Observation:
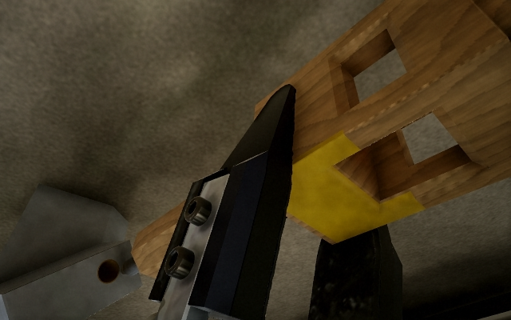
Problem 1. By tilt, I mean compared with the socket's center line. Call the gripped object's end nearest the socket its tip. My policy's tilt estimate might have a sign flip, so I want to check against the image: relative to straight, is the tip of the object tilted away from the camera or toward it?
The tip is tilted away from the camera.
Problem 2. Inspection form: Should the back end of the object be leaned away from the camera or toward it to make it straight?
The back end should be leaned 7° away from the camera.
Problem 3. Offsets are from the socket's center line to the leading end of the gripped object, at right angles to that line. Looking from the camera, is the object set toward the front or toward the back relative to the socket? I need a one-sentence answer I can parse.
It is set toward the back.
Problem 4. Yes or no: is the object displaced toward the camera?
No
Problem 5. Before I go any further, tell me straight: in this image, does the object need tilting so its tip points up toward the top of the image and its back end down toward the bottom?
Yes
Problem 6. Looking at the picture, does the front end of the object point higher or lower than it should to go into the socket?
lower
